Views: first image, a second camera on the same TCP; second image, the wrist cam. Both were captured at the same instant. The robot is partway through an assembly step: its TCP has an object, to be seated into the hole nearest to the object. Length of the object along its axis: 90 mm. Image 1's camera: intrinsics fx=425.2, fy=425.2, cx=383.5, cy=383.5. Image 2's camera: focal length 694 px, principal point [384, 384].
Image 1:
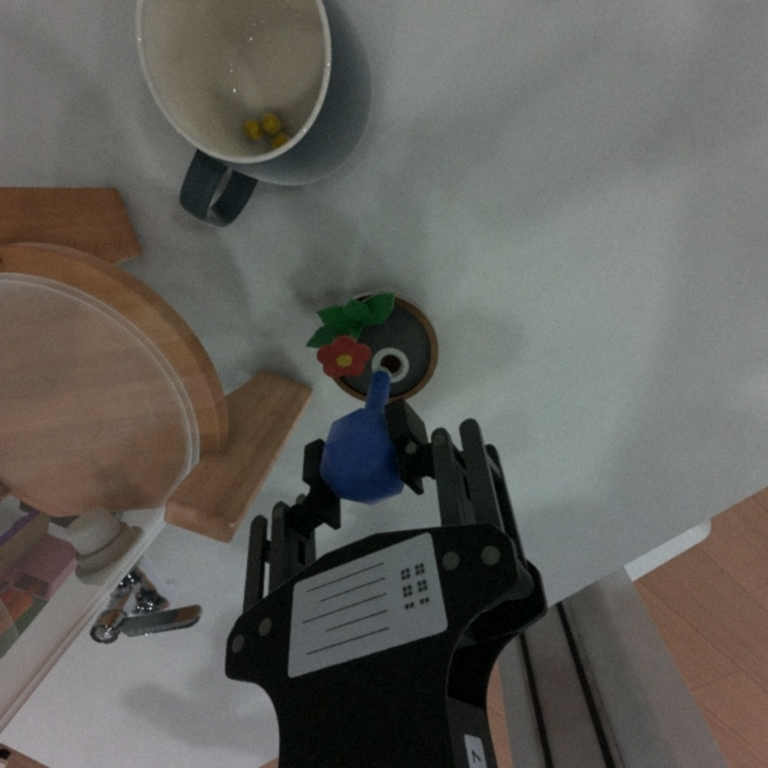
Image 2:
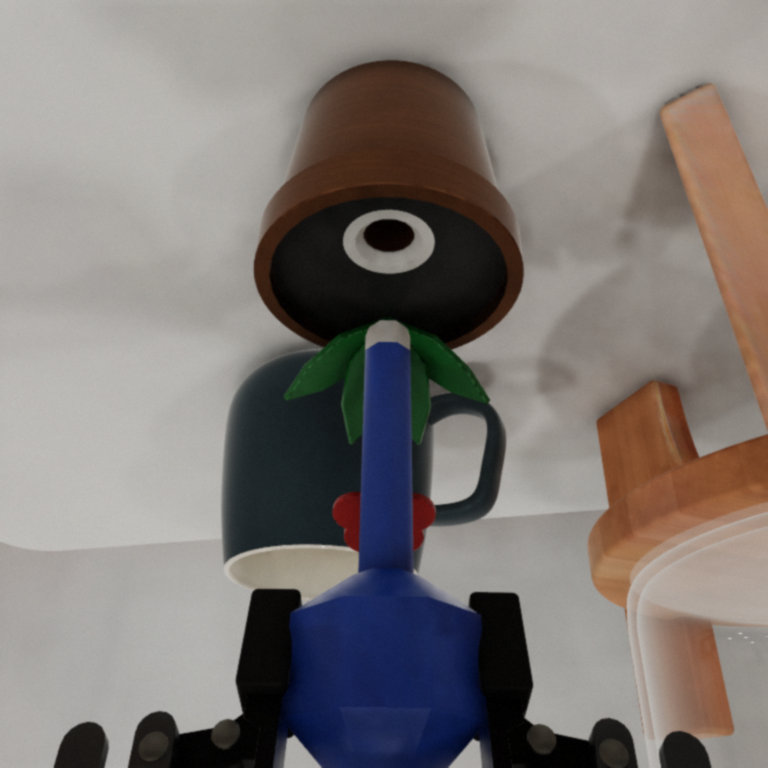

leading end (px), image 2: [387, 331]
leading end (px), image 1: [381, 373]
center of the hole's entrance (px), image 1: [390, 365]
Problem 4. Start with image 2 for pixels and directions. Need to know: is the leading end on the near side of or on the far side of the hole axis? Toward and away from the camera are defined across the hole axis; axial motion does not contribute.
far side
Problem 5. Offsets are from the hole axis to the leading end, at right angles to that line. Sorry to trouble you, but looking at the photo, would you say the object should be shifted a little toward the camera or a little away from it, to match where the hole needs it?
toward
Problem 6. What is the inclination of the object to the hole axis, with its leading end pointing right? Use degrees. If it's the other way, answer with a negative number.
-1
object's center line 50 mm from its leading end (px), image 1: [372, 423]
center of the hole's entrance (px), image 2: [388, 243]
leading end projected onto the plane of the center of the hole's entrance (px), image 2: [389, 257]
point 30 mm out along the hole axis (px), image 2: [386, 346]
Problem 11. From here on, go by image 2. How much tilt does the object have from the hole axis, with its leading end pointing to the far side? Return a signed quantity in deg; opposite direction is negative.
3
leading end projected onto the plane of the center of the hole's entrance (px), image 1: [385, 358]
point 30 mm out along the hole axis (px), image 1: [385, 386]
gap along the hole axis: 22.4 mm
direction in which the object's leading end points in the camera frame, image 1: [0.08, -0.45, 0.89]
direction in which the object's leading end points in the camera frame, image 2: [0.01, -0.82, 0.57]
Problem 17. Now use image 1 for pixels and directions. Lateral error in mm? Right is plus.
-3.6 mm
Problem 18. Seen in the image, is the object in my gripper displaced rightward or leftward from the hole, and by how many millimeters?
Leftward, 3.6 mm
